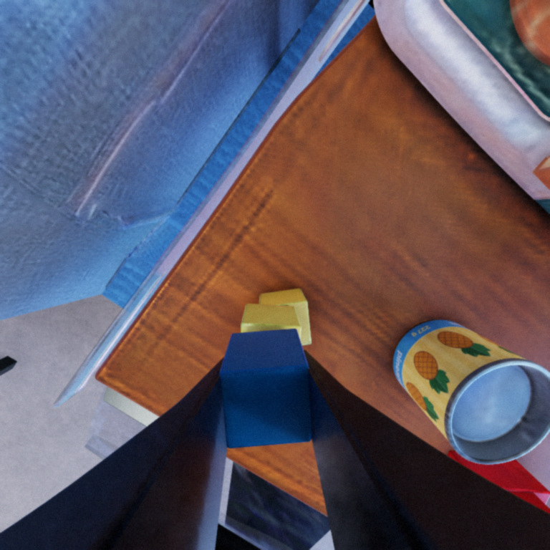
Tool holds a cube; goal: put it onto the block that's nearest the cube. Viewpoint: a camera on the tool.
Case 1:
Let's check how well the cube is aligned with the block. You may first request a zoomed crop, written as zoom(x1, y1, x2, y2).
zoom(190, 260, 370, 440)
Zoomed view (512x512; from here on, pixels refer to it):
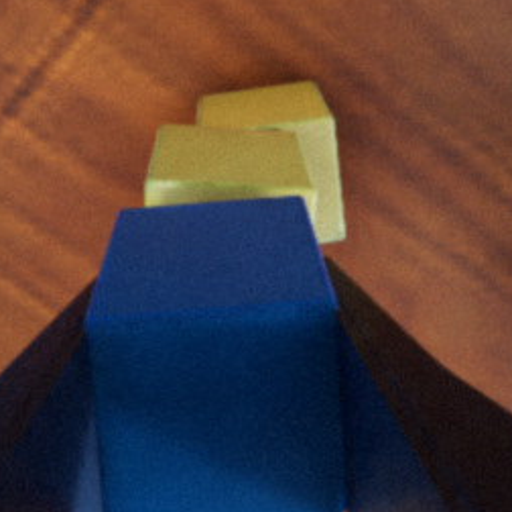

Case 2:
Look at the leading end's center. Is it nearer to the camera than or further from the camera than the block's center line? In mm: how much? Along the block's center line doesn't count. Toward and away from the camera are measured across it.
1.8 mm nearer

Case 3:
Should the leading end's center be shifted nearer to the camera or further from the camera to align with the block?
Further

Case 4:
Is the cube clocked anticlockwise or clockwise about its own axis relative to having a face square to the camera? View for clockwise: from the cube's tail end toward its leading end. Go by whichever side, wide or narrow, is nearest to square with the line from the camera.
Anticlockwise

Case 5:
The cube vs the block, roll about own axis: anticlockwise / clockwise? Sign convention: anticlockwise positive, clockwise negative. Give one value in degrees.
6

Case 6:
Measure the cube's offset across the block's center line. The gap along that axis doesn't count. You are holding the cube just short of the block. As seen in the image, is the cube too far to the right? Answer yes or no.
No

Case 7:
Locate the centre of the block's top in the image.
[227, 267]

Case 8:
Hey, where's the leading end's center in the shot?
[217, 287]

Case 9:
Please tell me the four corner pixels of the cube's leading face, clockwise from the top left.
[117, 207], [303, 192], [312, 363], [135, 378]

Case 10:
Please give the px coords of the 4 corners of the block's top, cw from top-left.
[143, 180], [318, 185], [306, 349], [141, 347]

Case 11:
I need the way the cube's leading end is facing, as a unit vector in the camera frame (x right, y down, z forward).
[-0.04, -0.20, 0.98]

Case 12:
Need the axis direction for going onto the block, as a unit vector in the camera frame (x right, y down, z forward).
[-0.04, -0.21, 0.98]

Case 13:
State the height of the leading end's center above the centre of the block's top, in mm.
8.7

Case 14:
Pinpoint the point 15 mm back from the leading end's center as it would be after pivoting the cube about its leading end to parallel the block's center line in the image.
[217, 350]

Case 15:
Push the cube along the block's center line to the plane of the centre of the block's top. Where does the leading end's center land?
[217, 258]
